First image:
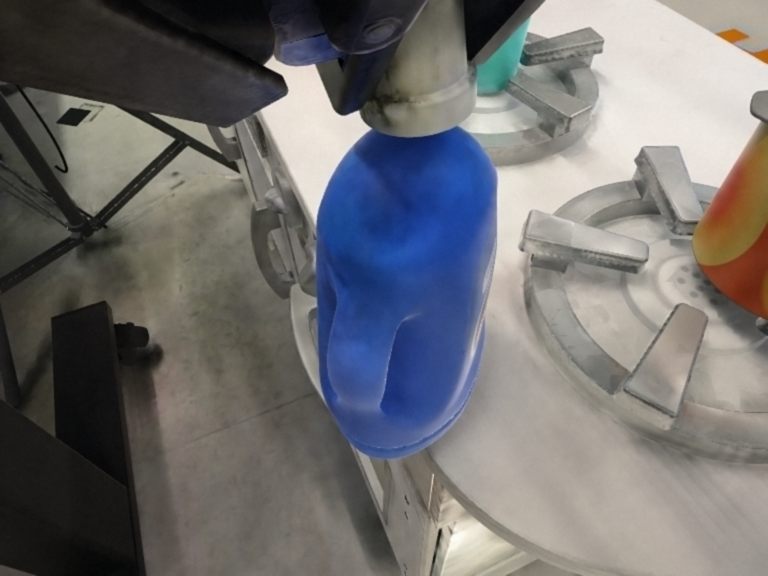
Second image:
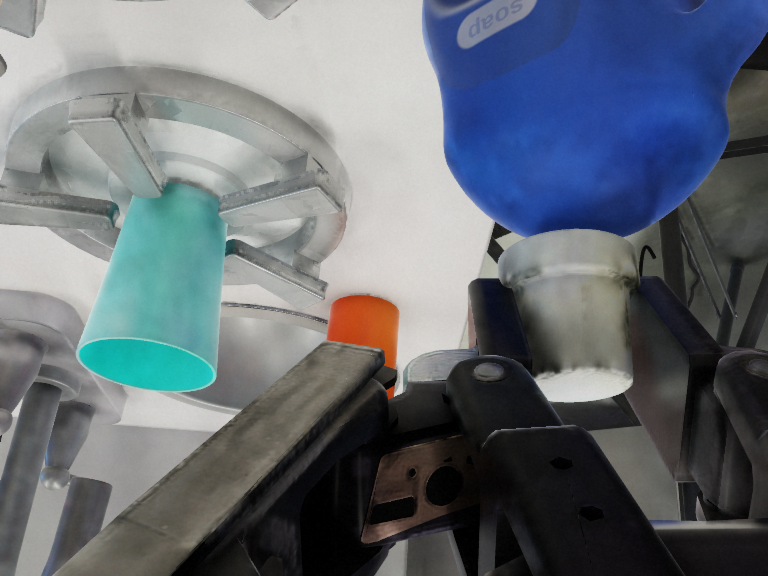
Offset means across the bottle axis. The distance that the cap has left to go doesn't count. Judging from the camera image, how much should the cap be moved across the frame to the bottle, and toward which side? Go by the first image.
2.1 mm toward the left

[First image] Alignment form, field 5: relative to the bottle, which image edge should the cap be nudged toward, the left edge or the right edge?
Left edge

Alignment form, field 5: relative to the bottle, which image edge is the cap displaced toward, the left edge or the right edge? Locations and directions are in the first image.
Right edge

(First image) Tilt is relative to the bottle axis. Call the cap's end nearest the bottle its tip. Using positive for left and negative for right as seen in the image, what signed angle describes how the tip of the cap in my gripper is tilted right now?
-5°

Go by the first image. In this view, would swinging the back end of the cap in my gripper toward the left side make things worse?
Yes

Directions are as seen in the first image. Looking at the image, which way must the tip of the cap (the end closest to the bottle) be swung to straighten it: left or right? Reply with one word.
left

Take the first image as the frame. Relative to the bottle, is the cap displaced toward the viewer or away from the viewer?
Away from the viewer

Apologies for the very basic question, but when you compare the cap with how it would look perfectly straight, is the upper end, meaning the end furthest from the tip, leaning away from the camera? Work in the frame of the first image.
Yes

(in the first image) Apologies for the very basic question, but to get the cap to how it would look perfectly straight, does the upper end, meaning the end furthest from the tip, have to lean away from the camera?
No
